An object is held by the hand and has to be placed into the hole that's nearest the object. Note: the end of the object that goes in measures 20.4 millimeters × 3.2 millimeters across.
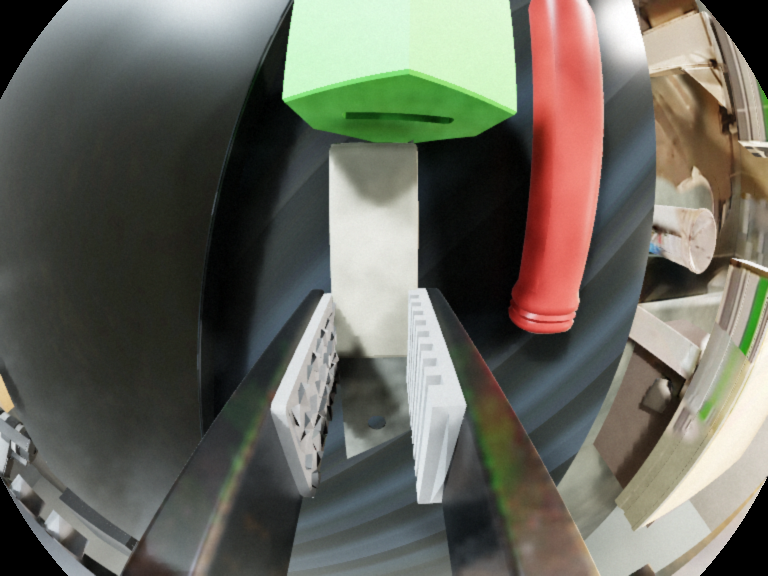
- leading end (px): (375,138)
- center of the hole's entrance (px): (398,116)
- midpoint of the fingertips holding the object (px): (375,334)
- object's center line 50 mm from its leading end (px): (371,351)
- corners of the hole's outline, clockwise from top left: (340,112), (456,118), (449,124), (344,119)
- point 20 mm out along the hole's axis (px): (394,210)
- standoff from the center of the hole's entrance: 4 mm
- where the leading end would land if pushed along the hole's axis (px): (375,122)
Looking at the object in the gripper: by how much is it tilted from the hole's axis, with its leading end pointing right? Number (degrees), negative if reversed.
-1
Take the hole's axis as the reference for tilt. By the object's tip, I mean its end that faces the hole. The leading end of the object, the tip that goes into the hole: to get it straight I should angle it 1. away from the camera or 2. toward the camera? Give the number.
2
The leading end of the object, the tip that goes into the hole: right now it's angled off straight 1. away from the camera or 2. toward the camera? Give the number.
1
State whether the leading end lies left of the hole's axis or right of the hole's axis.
left
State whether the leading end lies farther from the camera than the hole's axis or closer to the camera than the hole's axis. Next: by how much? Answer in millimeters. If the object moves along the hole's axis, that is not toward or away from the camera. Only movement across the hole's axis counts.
farther, 6 mm
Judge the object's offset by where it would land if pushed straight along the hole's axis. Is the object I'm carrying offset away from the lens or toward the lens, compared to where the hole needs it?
It's offset away from the lens.
